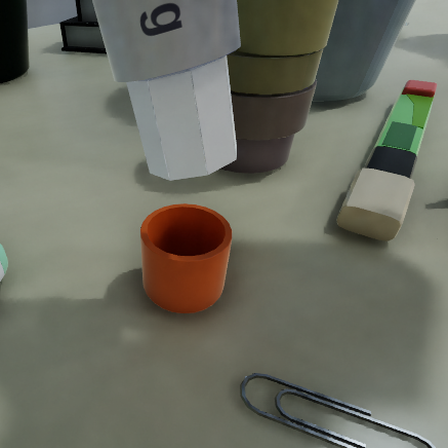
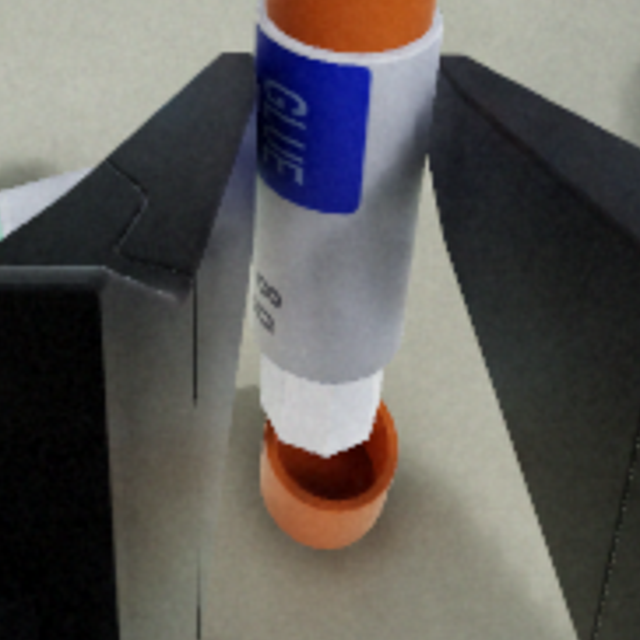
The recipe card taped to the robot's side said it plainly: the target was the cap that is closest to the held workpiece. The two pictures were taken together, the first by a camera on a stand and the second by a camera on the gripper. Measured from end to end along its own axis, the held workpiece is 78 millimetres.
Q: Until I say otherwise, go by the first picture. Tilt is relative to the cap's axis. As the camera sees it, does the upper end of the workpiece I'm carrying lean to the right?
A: No

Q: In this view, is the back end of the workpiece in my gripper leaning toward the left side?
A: Yes

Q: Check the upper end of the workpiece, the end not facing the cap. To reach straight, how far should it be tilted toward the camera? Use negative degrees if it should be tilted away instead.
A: 6°

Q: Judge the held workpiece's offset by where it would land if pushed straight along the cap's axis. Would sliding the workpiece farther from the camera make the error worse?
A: No

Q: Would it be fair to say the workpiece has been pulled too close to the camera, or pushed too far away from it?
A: pulled

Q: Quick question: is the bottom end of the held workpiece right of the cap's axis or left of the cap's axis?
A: right
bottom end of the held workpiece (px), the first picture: [193, 159]
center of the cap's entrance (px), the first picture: [185, 229]
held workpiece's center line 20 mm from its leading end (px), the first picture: [171, 39]
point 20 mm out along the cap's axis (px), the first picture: [190, 150]
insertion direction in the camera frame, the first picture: [0.04, 0.75, 0.66]
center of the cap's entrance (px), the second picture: [331, 438]
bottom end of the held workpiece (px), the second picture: [319, 401]
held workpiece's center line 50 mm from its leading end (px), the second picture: [340, 118]
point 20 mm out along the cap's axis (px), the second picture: [344, 383]
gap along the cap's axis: 20.5 mm
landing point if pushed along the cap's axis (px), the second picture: [308, 455]
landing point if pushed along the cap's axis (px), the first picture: [187, 242]

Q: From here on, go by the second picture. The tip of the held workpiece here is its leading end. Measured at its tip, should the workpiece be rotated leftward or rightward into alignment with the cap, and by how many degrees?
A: Leftward, 5°
